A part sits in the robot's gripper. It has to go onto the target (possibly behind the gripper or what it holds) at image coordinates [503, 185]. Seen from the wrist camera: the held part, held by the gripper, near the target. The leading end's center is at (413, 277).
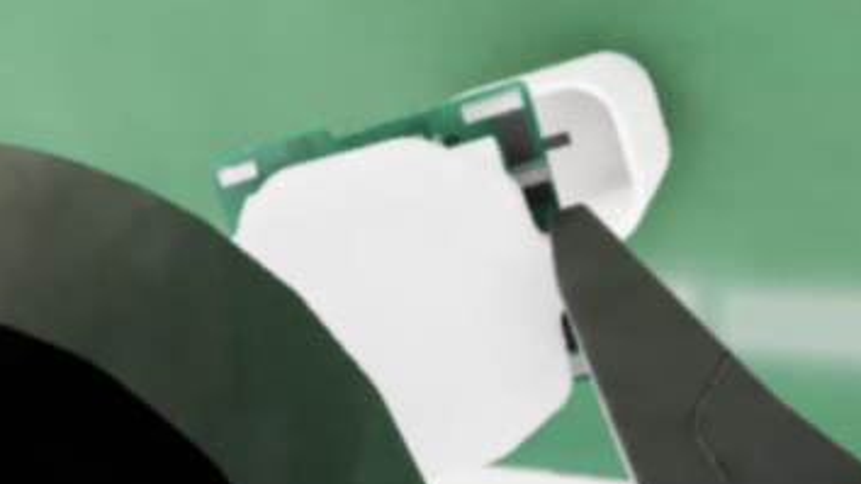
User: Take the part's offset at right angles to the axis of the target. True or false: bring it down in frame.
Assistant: True

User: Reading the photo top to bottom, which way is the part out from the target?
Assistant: Toward the top

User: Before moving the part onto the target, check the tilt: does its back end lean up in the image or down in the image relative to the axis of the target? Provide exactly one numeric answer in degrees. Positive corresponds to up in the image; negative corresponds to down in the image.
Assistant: -7

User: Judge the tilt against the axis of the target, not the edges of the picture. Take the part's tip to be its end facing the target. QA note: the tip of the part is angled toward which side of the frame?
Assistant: Left

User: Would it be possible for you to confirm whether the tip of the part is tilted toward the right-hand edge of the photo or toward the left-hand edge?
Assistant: It is tilted toward the left-hand edge.

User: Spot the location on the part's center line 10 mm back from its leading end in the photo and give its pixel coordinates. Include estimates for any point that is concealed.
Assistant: (407, 315)

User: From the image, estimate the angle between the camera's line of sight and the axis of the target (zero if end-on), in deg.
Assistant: 17

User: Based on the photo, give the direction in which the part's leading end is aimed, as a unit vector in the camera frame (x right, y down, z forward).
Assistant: [0.07, -0.31, 0.95]

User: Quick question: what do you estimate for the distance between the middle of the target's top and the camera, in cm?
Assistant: 19.8 cm

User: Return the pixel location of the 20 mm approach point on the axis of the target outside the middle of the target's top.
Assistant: (472, 213)

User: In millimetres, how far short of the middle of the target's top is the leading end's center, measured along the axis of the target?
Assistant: 60.8 mm

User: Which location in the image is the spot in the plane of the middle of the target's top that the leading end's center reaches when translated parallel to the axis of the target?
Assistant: (523, 173)

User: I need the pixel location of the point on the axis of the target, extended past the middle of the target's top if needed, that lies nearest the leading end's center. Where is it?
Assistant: (385, 293)

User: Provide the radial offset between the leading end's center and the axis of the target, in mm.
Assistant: 3.9
